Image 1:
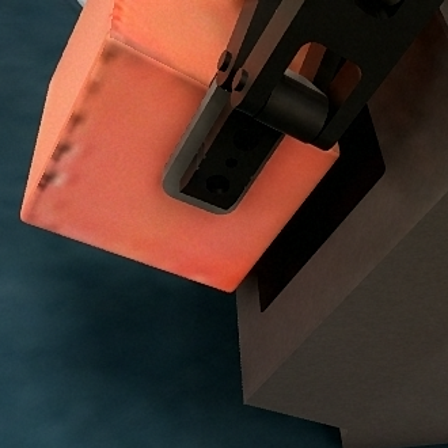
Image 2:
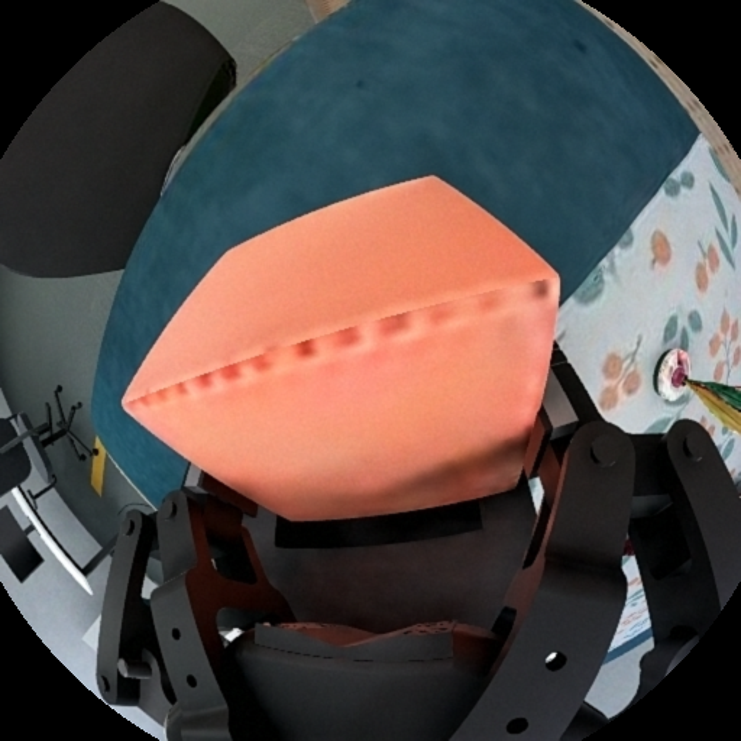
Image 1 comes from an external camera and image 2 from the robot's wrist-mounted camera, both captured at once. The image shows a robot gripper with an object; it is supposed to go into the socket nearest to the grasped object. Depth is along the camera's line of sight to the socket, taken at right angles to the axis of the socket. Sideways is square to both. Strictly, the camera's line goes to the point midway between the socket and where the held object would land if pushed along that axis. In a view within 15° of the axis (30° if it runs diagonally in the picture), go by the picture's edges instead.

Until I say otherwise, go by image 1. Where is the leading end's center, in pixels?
(274, 160)

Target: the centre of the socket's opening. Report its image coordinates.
(304, 172)

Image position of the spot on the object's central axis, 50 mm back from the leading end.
(133, 93)

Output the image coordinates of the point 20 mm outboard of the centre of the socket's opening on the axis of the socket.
(252, 147)

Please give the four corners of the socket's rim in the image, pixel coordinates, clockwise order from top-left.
(347, 35), (386, 171), (260, 314), (246, 173)

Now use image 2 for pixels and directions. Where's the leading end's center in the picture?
(389, 423)

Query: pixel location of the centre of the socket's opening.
(367, 454)

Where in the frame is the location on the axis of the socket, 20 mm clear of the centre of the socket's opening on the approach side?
(346, 428)

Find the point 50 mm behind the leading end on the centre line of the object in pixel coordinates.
(334, 313)

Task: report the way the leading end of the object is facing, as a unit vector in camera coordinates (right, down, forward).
[0.31, 0.66, 0.69]

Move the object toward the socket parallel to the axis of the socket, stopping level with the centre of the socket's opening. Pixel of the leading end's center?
(394, 432)

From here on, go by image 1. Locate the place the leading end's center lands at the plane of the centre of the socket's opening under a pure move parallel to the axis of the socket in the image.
(289, 167)

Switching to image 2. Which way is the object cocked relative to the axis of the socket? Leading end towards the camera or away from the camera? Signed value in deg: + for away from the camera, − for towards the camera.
0

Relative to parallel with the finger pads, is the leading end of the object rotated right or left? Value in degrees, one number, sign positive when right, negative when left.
0

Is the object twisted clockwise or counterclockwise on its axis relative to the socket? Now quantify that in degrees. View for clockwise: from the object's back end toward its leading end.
0°

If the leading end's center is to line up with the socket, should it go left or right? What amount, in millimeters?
left, 13.0 mm

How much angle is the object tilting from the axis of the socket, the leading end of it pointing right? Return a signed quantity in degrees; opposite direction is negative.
-1

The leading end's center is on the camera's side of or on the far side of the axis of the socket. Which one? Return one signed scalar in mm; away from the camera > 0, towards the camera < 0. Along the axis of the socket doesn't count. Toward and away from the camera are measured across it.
1.8
